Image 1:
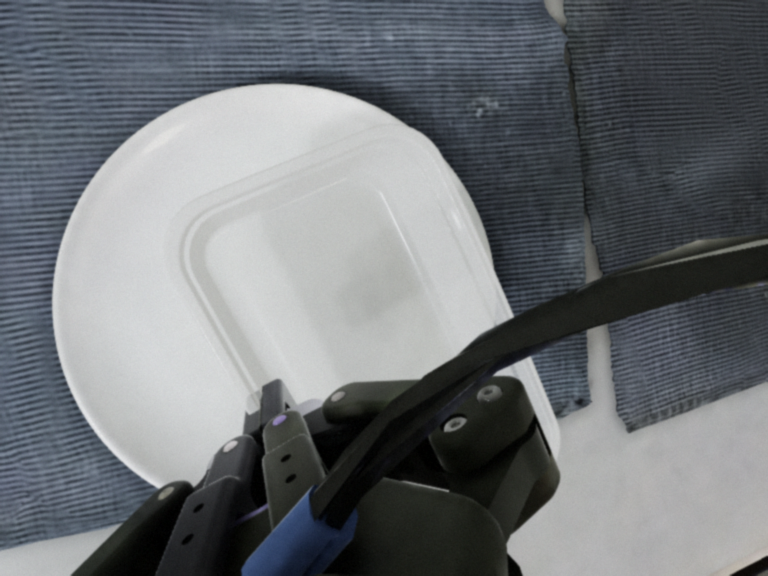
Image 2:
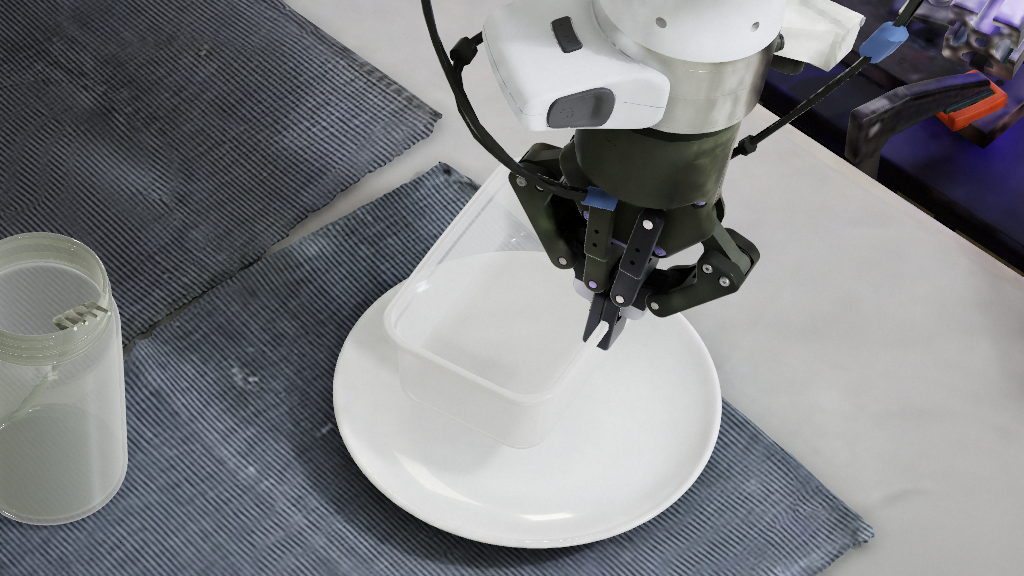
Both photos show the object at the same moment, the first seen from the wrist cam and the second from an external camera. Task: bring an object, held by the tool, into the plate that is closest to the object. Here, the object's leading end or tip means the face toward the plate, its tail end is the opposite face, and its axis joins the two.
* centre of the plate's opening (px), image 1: [299, 306]
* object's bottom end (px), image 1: [355, 336]
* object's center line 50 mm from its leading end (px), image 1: [389, 363]
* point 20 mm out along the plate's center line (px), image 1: [304, 311]
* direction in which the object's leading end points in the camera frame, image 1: [-0.30, -0.09, 0.95]
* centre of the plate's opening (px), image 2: [527, 394]
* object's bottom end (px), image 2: [523, 343]
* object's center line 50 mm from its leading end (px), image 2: [529, 274]
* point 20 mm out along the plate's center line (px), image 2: [529, 368]
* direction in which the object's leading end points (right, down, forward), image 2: [-0.06, 0.70, 0.71]
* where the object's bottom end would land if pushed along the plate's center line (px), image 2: [522, 353]
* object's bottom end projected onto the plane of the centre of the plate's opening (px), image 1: [351, 333]

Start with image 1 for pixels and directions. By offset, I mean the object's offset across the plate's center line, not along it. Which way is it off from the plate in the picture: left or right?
Right

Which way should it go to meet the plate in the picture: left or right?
Left

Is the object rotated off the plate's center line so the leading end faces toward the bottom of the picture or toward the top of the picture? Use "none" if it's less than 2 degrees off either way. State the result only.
none

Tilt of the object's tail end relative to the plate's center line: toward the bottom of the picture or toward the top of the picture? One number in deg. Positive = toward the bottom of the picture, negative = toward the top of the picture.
+1

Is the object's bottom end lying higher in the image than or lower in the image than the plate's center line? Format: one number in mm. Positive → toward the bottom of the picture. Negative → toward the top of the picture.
+14
